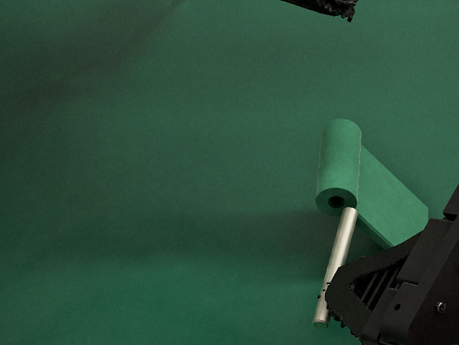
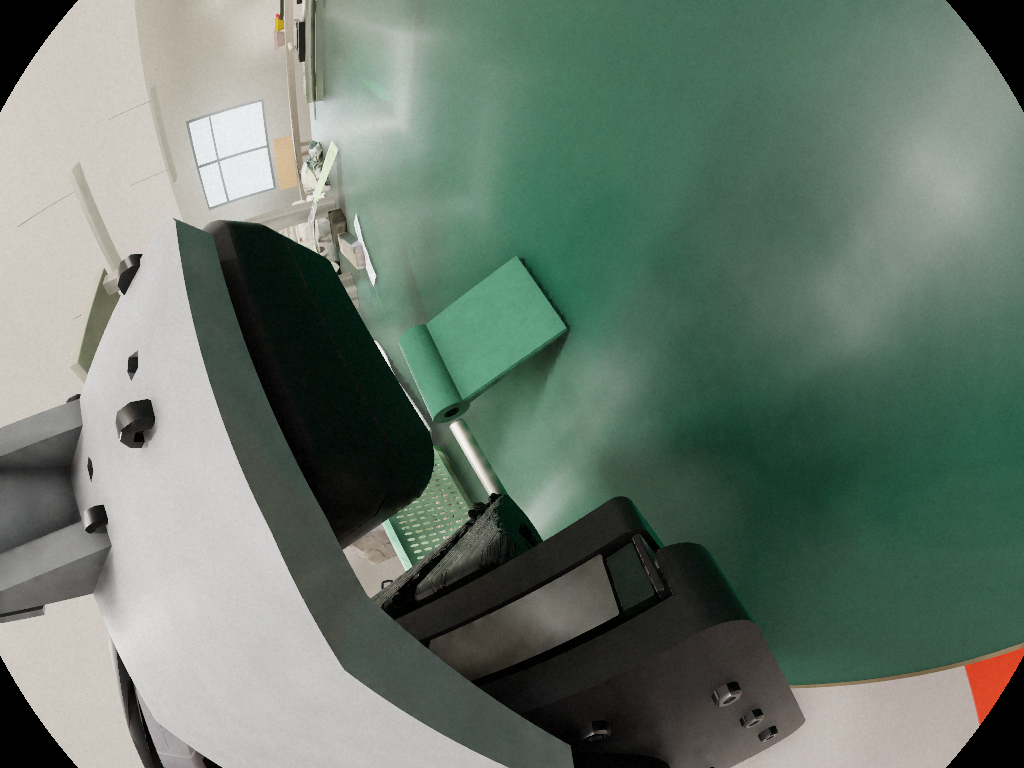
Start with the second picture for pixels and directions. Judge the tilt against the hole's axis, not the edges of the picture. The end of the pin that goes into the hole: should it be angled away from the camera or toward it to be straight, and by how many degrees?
Away from the camera, 11°

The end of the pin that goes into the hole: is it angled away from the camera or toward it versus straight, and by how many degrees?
Toward the camera, 11°

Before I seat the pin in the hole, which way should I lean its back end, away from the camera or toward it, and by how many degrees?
Toward the camera, by 11 degrees.

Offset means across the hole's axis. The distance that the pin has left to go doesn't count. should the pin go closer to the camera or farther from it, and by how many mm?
farther from the camera, 6.1 mm

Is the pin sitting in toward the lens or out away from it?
in

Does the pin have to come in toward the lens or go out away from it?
out

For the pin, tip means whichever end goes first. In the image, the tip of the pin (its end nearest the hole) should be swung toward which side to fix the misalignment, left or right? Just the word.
right

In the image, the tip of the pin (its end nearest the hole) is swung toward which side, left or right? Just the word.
left

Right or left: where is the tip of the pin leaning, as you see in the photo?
left
